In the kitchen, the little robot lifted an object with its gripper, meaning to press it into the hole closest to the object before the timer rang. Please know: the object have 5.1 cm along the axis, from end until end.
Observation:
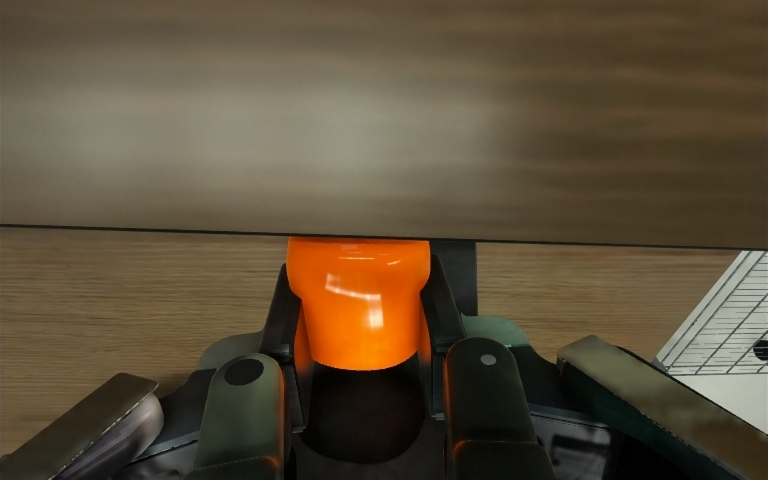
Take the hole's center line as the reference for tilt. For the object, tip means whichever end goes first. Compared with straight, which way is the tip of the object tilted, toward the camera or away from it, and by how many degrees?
Toward the camera, 12°

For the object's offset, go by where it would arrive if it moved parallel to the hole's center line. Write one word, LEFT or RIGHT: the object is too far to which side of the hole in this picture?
RIGHT

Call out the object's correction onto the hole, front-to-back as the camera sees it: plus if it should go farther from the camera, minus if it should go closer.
-7.8 mm

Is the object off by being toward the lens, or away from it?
Away from the lens, 7.8 mm.

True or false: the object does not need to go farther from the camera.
True
